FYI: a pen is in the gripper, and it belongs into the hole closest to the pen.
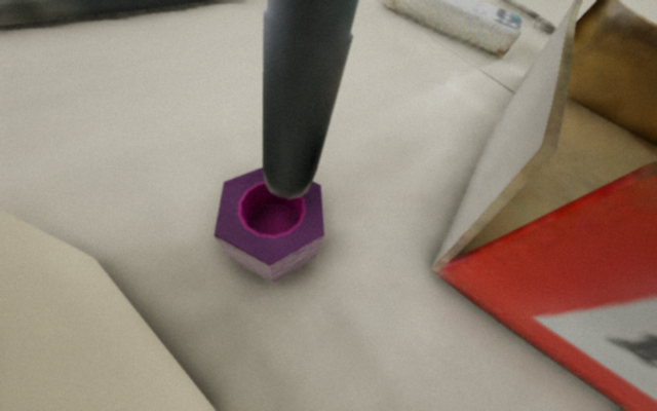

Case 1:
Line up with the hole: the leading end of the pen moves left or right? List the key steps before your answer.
Lower end at [287, 183], hole at [272, 207]
Gap along the axis ≈ 12.0 mm
Pushed straight in, it lands at [287, 202]
Its miss has a component of 14.8 px right
Scale that way ≈ 2.84 px/mm
Offset = 14.8 / 2.84 = 5.2 mm
So: Left
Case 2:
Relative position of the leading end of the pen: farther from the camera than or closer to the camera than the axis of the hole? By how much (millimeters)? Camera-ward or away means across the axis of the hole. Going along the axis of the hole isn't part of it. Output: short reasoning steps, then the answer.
Lower end at [287, 183], hole at [272, 207]
Gap along the axis ≈ 12.0 mm
Pushed straight in, it lands at [287, 202]
Its miss has a component of 4.3 px farther from the camera
Scale that way ≈ 2.42 px/mm
Offset = 4.3 / 2.42 = 1.8 mm
So: 1.8 mm farther
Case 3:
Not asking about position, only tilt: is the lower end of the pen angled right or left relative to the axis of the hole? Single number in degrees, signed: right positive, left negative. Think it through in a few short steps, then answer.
Lower end at [287, 183]
30 mm back along its center line: [299, 92]
If it were straight, that would be at [289, 99]
The difference has a component of 11.5 px right
At about 4.75 px/mm, that's 11.5 / 4.75 = 2.4 mm
Its top leans asin(2.4 / 30) = 5° that way, so its lower end points left
So: -5
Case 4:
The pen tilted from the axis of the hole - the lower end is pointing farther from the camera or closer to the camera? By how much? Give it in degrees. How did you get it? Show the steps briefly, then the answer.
If it were straight, the pen would be seen about 35° from end-on
It's seen about 41° from end-on
Its top leans 41 - 35 = 6° farther from the camera, so its lower end points closer to the camera
So: 6° closer
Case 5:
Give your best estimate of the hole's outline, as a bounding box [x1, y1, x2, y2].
[241, 182, 302, 234]
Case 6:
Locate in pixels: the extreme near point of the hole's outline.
[273, 235]
